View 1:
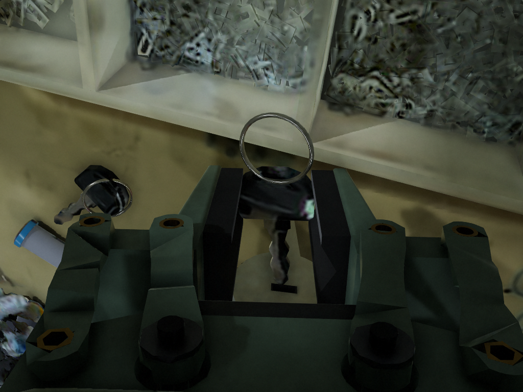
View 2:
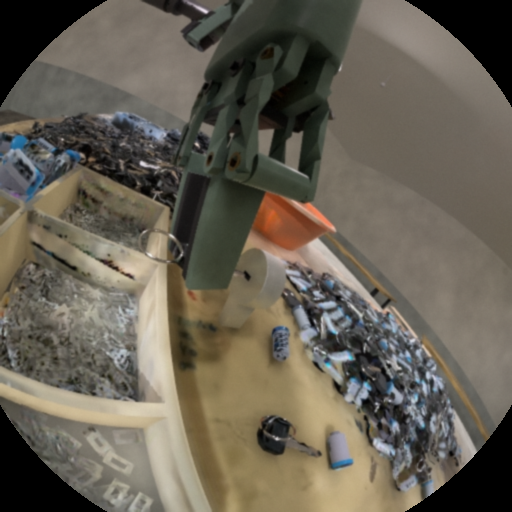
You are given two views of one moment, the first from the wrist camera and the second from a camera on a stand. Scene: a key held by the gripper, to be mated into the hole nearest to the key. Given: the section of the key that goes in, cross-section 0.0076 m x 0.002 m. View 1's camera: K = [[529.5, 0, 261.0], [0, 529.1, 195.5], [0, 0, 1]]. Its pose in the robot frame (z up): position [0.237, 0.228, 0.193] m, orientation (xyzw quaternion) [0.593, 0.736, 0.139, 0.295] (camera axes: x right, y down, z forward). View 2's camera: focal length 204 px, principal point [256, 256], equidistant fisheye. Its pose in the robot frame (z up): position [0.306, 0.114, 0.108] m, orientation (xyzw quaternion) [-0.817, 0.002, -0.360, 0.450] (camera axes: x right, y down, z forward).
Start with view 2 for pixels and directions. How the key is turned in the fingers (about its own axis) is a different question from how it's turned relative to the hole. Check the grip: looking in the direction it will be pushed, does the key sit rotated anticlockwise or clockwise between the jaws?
It sits rotated clockwise between the jaws.
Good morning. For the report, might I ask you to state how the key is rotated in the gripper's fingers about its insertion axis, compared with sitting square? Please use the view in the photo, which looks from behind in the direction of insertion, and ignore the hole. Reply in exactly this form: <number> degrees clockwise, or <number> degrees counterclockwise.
6 degrees clockwise
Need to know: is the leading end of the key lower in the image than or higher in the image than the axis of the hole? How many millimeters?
0.4 mm lower
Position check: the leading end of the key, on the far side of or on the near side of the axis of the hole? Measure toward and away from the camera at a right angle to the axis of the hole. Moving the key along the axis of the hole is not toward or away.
near side
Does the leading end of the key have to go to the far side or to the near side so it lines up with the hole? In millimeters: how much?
1.5 mm to the far side
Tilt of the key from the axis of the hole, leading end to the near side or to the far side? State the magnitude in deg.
11° to the far side
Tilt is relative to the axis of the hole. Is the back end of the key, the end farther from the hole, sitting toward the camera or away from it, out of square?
Toward the camera
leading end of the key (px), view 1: [281, 282]
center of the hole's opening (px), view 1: [284, 288]
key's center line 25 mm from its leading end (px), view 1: [278, 236]
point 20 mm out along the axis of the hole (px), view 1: [291, 252]
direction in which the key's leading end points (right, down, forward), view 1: [0.07, 0.78, 0.62]
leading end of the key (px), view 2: [244, 275]
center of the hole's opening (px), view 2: [246, 275]
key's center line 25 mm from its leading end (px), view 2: [217, 267]
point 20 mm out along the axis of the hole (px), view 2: [223, 267]
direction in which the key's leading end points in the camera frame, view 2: [0.63, 0.27, 0.73]
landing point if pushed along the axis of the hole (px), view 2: [247, 276]
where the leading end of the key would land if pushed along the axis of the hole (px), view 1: [280, 288]
